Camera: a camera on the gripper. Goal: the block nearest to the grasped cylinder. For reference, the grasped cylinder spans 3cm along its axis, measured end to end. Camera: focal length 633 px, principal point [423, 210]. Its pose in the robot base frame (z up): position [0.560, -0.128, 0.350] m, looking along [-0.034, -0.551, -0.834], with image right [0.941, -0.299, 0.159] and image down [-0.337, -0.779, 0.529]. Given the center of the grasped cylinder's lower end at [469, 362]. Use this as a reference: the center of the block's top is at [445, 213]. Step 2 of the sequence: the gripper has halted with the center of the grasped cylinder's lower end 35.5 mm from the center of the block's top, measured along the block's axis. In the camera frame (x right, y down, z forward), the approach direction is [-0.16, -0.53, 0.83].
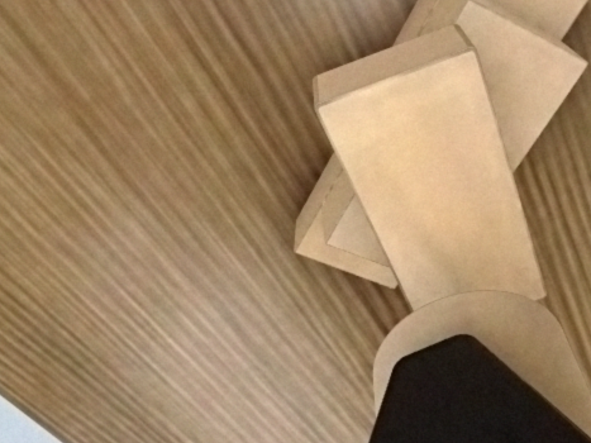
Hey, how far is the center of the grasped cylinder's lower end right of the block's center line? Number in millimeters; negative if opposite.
-4.1
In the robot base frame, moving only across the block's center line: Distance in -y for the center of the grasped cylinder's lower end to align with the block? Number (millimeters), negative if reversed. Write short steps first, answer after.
Move right ≈ 4.1 mm, along [1.00, -0.03, 0.00]
Move away from the camera ≈ -3.1 mm, along [-0.03, -1.00, 0.00]
y: 4.1 × -0.03 + -3.1 × -1.0 = 3.0 mm
Answer: -3.0
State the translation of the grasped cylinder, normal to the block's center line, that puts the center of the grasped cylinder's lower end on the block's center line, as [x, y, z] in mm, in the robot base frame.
[4.2, 2.9, 0.0]
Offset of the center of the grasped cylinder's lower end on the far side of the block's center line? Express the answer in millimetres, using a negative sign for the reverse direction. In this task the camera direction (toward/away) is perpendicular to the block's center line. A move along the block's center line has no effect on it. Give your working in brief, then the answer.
Leading end at [469, 362], block at [445, 213]
Gap along the axis ≈ 35.5 mm
Pushed straight on, it lands at [430, 231]
Its miss has a component of 12.7 px away from the camera
Scale that way ≈ 4.16 px/mm
Offset = 12.7 / 4.16 = 3.1 mm
Answer: 3.1
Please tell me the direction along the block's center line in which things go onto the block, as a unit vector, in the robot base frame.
[0.00, 0.00, -1.00]
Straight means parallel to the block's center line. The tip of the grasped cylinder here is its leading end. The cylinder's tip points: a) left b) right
b
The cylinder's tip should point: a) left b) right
a
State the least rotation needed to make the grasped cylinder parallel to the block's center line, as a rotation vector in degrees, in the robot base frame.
[0, 2, 0]
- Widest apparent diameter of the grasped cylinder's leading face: 195 px
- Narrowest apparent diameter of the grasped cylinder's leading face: 132 px
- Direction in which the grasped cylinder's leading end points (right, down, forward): [-0.12, -0.54, 0.83]
